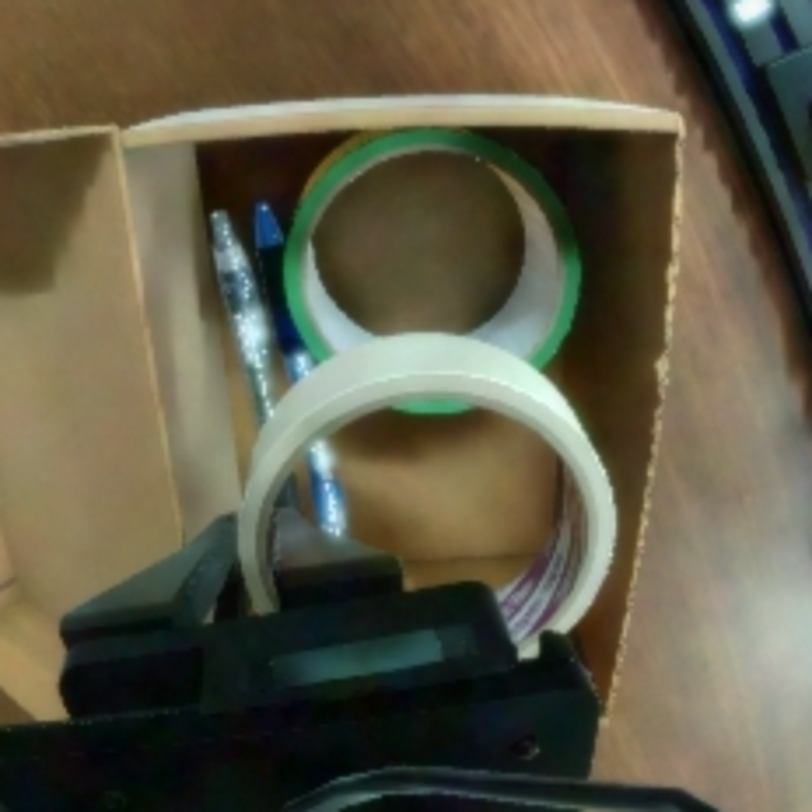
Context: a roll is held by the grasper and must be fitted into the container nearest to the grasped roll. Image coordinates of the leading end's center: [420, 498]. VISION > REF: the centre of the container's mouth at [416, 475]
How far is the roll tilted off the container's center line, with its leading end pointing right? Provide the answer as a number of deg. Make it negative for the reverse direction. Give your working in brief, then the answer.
Leading end at [420, 498]
20 mm back along its center line: [427, 541]
If it were straight, that would be at [427, 539]
The difference has a component of 0.1 px left
At about 4.18 px/mm, that's 0.1 / 4.18 = 0.0 mm
Its back end leans asin(0.0 / 20) = 0° that way
Final answer: 0
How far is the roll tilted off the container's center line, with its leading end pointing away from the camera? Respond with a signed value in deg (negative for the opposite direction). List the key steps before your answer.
Leading end at [420, 498]
20 mm back along its center line: [427, 541]
If it were straight, that would be at [427, 539]
The difference has a component of 2.0 px away from the camera
At about 3.55 px/mm, that's 2.0 / 3.55 = 0.6 mm
Its back end leans asin(0.6 / 20) = 2° that way, so its leading end points towards the camera
Final answer: -2
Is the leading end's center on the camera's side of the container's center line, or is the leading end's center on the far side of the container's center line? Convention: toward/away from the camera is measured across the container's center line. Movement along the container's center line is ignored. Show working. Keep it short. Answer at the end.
Leading end at [420, 498], container at [416, 475]
Gap along the axis ≈ 8.9 mm
Pushed straight in, it lands at [418, 481]
Its miss has a component of 6.6 px away from the camera
Scale that way ≈ 3.3 px/mm
Offset = 6.6 / 3.3 = 2.0 mm
Final answer: far side
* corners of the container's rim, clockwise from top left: [119, 150], [674, 130], [604, 712], [219, 726]
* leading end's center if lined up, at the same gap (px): [418, 491]
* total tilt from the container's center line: 2 degrees
